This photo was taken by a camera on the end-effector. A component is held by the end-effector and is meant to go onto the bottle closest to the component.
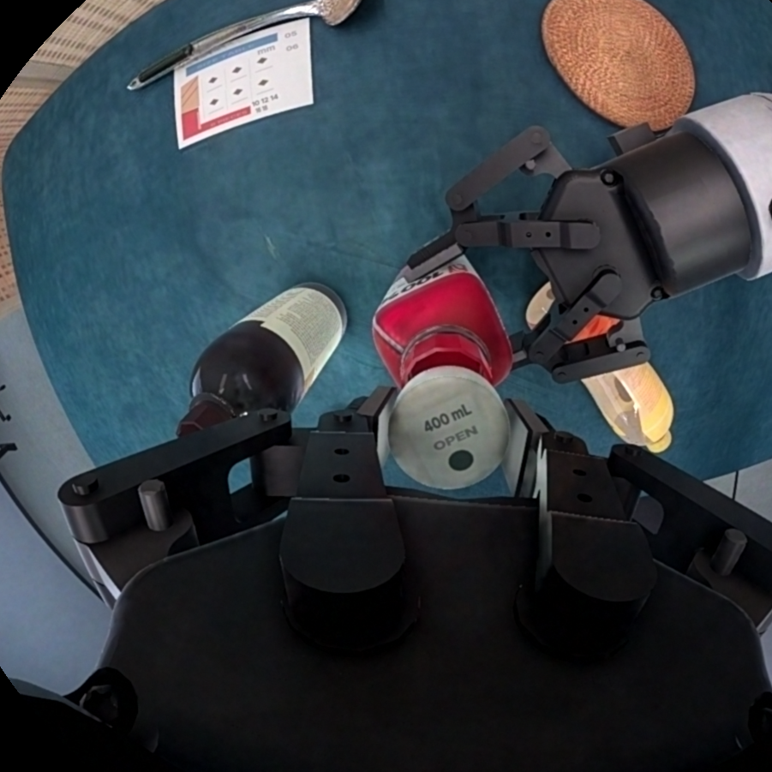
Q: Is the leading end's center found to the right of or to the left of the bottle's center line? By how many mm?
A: 0 mm

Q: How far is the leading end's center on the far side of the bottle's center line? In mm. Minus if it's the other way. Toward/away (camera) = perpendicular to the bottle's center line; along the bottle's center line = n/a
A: 8

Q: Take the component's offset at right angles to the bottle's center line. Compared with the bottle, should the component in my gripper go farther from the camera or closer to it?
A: It should go closer to the camera.

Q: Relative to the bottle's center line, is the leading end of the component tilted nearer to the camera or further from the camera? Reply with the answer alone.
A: further

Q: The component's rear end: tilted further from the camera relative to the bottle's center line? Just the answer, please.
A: no
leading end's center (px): (448, 419)
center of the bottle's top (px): (446, 390)
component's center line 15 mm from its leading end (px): (448, 434)
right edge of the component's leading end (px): (502, 416)
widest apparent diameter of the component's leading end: 109 px
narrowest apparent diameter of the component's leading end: 103 px
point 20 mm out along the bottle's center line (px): (448, 420)
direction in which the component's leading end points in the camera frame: [0.05, -0.22, 0.97]
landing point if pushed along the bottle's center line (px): (447, 409)
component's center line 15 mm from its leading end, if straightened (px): (449, 444)
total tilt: 15.4 deg
